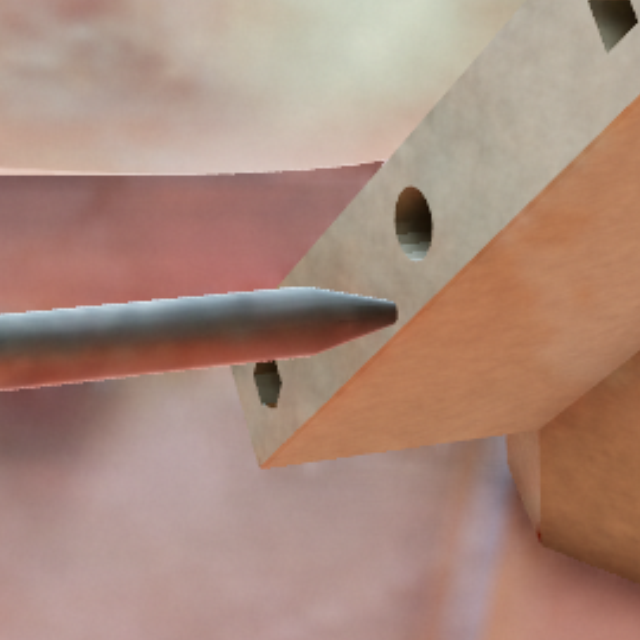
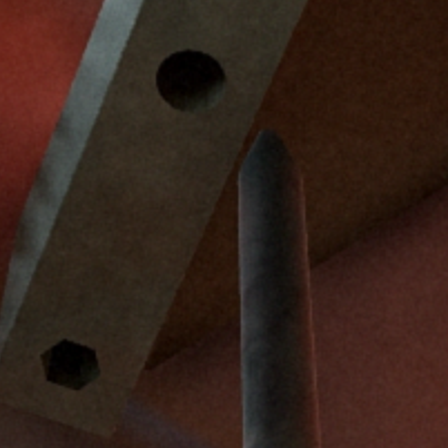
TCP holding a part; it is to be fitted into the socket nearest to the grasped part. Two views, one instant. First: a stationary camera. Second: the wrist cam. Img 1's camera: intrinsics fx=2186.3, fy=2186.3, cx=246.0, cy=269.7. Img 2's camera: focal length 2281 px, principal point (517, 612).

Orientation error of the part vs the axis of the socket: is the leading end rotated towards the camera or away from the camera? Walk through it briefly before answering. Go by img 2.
Leading end at (268, 138)
30 mm back along its center line: (270, 309)
If it were straight, that would be at (261, 326)
The difference has a component of 17.4 px towards the camera
At about 10.51 px/mm, that's 17.4 / 10.51 = 1.7 mm
Its back end leans asin(1.7 / 30) = 3° that way, so its leading end points away from the camera
So: away
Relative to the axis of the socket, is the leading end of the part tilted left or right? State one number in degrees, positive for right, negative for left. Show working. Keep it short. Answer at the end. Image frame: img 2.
Leading end at (268, 138)
30 mm back along its center line: (270, 309)
If it were straight, that would be at (261, 326)
The difference has a component of 8.3 px right
At about 12.65 px/mm, that's 8.3 / 12.65 = 0.7 mm
Its back end leans asin(0.7 / 30) = 1° that way, so its leading end points left
So: -1
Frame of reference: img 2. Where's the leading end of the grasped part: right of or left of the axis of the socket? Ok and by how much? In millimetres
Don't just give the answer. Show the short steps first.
Leading end at (268, 138), socket at (191, 81)
Gap along the axis ≈ 4.4 mm
Pushed straight in, it lands at (269, 113)
Its miss has a component of 80.5 px right
Scale that way ≈ 11.15 px/mm
Offset = 80.5 / 11.15 = 7.2 mm
So: right, 7.2 mm
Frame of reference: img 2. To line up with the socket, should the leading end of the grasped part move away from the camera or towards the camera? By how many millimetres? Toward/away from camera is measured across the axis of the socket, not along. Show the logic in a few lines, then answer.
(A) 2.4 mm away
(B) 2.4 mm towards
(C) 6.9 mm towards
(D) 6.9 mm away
Img 2: leading end at (268, 138), socket at (191, 81)
Img 1: leading end at (391, 312), socket at (413, 223)
Let g be the gap along the axis, d the offset away from img 2's camera, and s the offset to the right in img 2
s ≈ 7.2 mm
In img 2 it looks 4.0 mm out along the axis: 0.47 g + 0.88 d - 0.03 s = 4.0
In img 1 it looks 2.4 mm out along the axis: 0.87 g + 0.37 d - 0.33 s = 2.4
Solving: g = 4.5 mm, d = 2.4 mm
So: B
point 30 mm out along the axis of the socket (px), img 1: (77, 255)
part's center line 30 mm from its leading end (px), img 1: (52, 344)
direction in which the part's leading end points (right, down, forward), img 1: [0.88, -0.07, 0.48]
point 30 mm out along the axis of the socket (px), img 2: (174, 262)
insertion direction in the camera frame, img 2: [-0.06, -0.66, 0.75]
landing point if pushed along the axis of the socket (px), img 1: (438, 307)
